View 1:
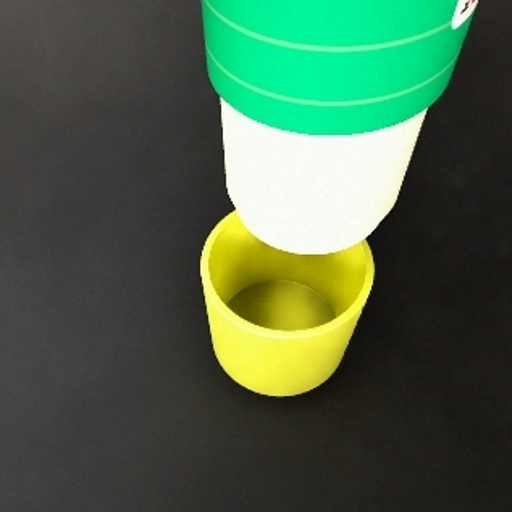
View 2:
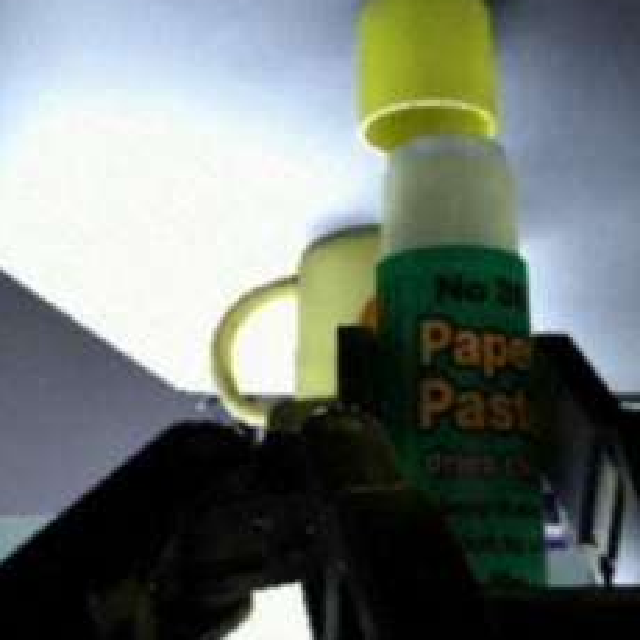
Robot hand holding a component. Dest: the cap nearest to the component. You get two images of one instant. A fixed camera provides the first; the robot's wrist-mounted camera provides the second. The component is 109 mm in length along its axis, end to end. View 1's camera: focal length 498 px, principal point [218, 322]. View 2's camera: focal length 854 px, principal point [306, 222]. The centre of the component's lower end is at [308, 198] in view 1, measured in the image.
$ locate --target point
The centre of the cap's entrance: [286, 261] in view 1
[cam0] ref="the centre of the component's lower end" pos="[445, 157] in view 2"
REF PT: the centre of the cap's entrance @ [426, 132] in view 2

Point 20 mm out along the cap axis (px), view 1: [296, 180]
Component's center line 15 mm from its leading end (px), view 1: [318, 121]
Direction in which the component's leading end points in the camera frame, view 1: [0.07, 0.50, 0.86]
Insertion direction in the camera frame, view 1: [0.05, 0.47, 0.88]
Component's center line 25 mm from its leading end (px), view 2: [450, 271]
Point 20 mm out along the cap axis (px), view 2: [430, 218]
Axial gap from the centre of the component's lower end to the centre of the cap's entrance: 0.009 m
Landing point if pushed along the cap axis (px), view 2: [444, 119]
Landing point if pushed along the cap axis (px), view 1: [303, 231]

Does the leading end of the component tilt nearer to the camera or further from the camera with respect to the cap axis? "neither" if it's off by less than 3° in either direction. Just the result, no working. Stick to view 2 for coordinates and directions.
neither

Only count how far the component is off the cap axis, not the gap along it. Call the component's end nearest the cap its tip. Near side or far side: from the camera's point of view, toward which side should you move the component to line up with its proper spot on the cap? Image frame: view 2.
Far side

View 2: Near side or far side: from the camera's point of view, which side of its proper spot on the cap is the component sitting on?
Near side

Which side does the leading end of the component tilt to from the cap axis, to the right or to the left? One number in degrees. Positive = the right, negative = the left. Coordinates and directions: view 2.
0.7

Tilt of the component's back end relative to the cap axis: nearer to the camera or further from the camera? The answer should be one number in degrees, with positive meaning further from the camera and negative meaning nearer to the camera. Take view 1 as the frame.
2.1
